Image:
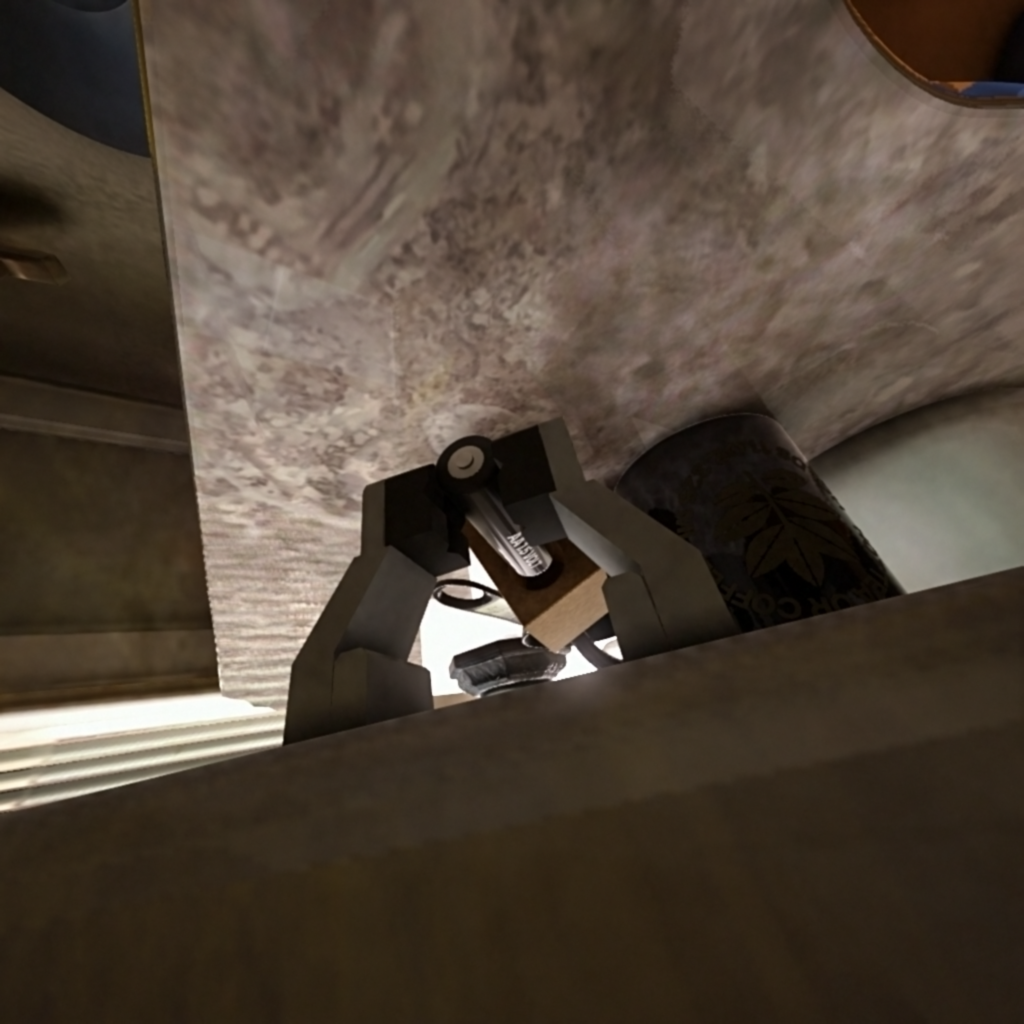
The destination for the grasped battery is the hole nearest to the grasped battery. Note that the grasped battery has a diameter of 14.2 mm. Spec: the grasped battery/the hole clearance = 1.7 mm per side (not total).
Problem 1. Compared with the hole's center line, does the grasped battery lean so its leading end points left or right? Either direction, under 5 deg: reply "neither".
neither
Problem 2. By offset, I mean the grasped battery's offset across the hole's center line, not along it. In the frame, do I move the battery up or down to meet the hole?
down
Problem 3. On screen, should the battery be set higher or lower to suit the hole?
lower
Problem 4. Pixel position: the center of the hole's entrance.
(535,562)
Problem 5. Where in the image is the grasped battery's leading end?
(531,554)
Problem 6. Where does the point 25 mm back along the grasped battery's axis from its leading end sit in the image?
(504,517)
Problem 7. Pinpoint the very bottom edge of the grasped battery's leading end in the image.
(531,577)
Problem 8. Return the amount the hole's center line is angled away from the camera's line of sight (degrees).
25
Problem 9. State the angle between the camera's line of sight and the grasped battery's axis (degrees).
27
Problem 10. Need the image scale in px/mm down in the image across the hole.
3.1
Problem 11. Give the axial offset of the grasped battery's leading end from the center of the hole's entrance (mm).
2.3
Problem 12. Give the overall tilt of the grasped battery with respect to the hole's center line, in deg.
1
